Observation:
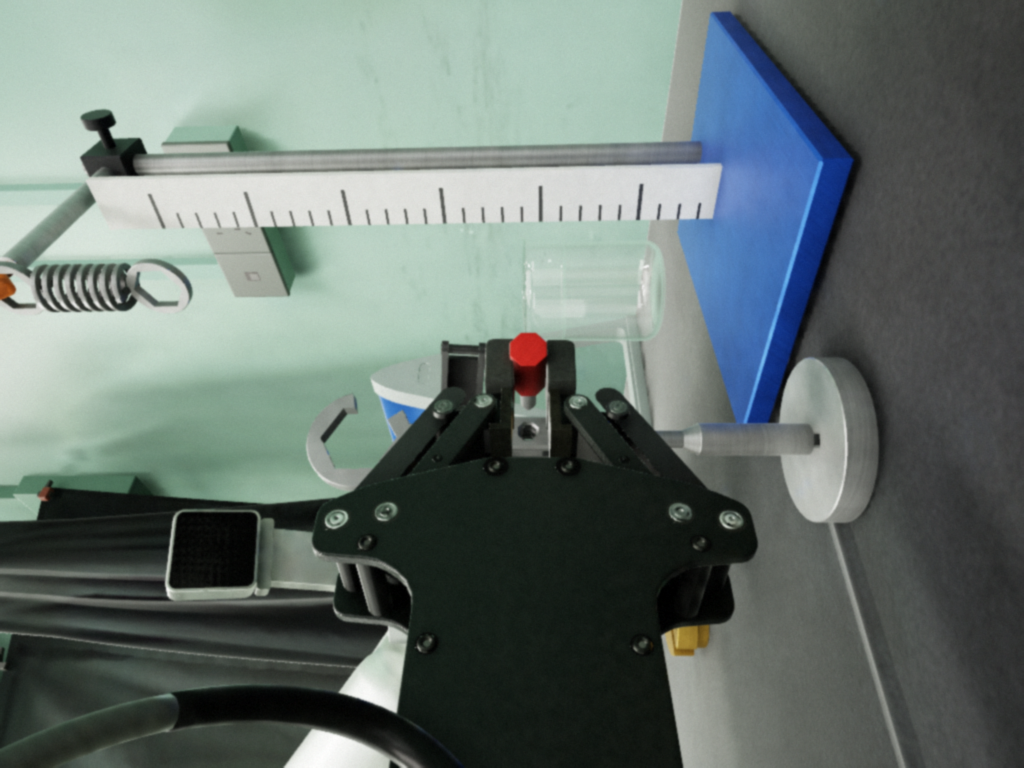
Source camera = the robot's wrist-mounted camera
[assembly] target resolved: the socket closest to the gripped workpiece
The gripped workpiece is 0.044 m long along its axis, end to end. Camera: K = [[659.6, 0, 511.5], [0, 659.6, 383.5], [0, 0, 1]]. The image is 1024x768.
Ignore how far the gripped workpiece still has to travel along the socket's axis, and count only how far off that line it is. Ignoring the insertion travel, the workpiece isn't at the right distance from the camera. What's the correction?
Bring it closer to the camera.
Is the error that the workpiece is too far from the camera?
Yes
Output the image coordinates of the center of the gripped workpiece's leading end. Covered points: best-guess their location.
(528, 406)
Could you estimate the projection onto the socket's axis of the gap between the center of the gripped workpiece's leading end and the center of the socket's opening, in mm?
9 mm
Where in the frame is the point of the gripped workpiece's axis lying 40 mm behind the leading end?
(528, 354)
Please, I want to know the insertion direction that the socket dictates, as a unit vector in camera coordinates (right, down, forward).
[0.01, 0.48, 0.88]
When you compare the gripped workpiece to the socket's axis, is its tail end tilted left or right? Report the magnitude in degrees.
0°
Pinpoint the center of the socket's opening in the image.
(528, 431)
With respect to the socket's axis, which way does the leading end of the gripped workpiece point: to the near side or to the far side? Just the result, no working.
far side
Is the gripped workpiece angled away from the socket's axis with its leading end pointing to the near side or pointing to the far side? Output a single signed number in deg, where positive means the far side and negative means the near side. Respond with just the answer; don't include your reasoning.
6
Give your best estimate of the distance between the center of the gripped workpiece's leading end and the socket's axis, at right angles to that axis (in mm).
5 mm
